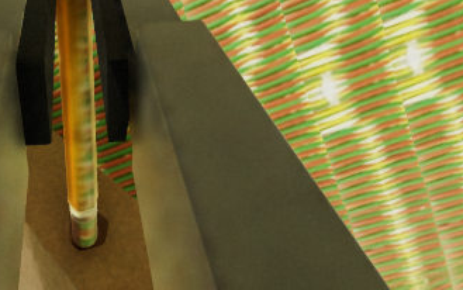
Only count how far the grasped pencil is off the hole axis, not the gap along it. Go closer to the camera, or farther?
Farther.
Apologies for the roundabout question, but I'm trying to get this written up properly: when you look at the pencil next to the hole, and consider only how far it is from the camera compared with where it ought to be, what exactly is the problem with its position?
It's too close to the camera
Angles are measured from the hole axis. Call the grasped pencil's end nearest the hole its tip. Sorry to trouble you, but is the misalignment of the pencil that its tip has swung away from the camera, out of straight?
Yes
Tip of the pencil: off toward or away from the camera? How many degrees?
Away, 5.6°
